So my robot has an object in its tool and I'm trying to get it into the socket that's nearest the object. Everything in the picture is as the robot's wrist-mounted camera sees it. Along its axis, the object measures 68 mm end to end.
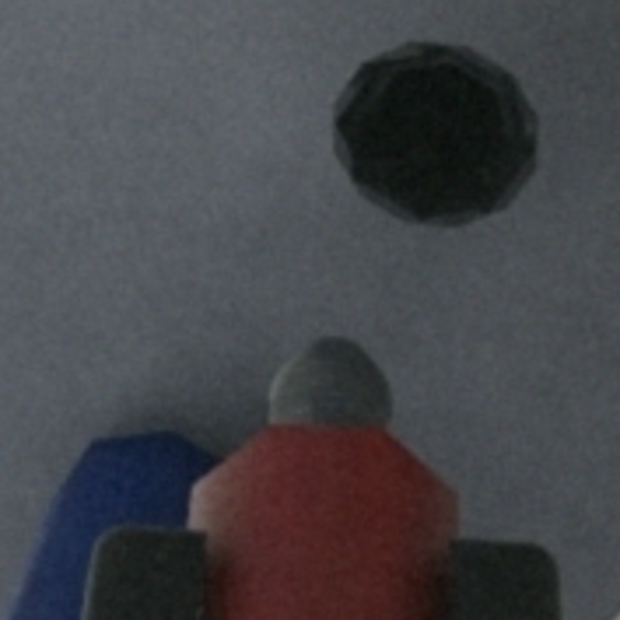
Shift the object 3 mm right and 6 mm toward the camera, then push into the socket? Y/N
No. Swing the object's tail end 7.3 deg left, pivoting on its leading end. Then make that move, and slide it straight in.

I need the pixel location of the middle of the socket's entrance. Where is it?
(435, 135)

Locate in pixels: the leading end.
(333, 365)

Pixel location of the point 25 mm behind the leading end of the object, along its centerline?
(321, 605)

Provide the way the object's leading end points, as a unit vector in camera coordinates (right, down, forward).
[0.02, -0.47, 0.88]

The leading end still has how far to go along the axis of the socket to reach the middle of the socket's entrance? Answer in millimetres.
23 mm

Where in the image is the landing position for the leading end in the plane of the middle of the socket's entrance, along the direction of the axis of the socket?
(382, 198)
